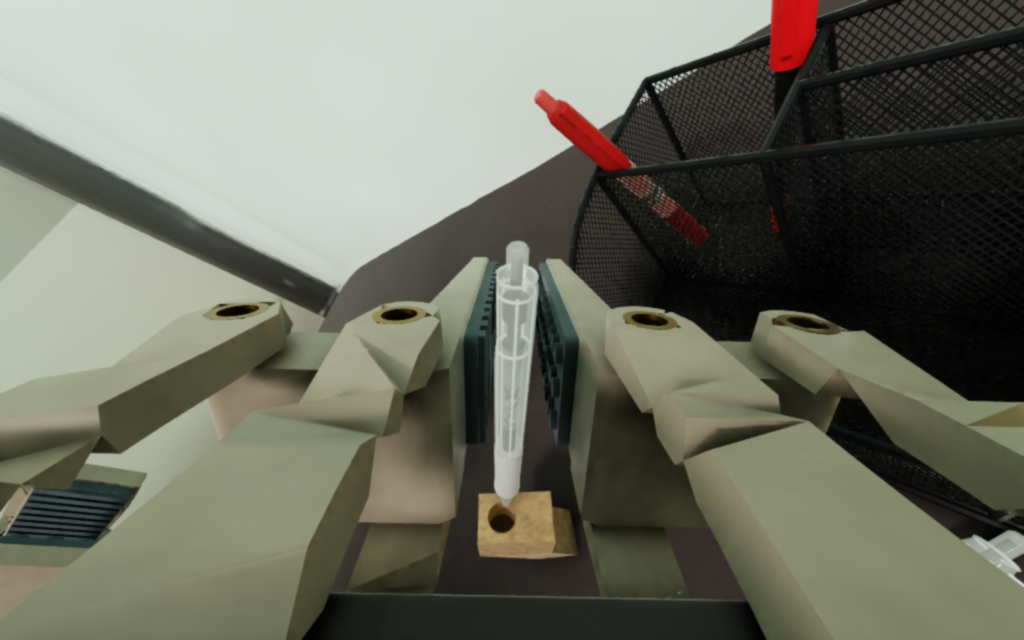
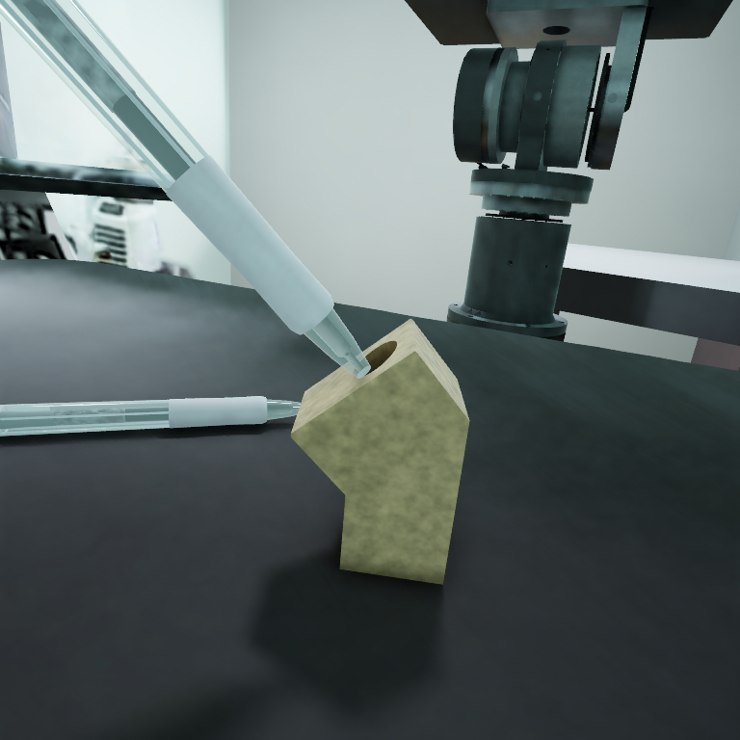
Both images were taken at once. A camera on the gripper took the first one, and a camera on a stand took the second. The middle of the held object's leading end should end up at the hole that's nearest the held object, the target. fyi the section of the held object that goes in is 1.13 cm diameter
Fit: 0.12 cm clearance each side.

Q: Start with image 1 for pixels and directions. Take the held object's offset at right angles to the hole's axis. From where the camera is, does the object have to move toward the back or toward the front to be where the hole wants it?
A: front

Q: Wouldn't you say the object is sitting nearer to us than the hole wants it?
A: No

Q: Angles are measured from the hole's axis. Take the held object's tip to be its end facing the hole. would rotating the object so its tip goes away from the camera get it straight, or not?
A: yes

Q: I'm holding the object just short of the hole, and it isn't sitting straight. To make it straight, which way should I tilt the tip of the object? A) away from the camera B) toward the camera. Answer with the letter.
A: A

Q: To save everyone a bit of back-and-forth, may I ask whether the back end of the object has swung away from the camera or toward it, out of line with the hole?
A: Away

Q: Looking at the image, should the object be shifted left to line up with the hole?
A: Yes

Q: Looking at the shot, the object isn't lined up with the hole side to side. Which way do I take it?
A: Left

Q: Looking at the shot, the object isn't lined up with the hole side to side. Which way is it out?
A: Right
